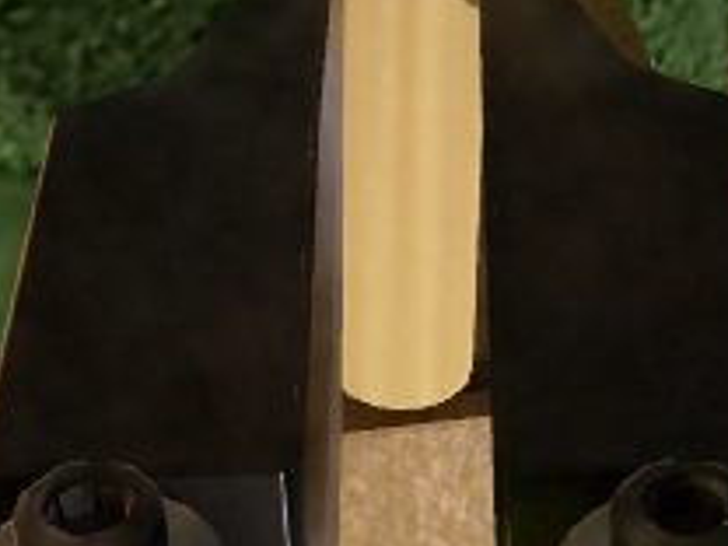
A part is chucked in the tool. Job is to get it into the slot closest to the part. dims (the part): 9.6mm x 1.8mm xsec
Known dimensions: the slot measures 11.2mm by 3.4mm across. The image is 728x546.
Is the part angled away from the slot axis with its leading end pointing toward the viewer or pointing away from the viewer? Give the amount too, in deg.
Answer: Away, 2°

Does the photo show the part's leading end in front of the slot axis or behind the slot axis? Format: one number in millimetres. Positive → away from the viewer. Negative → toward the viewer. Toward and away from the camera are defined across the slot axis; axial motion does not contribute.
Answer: -4.7

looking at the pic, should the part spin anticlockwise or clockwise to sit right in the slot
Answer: anticlockwise

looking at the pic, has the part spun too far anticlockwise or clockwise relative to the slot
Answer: clockwise

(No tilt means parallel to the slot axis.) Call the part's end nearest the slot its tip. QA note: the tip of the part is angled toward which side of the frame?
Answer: Left

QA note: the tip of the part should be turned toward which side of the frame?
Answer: Right

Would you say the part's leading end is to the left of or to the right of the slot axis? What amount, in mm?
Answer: Left, 2.7 mm

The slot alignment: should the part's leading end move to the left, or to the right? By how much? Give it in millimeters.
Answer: Right, 2.7 mm
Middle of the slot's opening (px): (437,380)
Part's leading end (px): (399,402)
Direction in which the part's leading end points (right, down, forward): [0.00, 0.87, 0.49]
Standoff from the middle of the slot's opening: 1.9 mm
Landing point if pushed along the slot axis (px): (401,425)
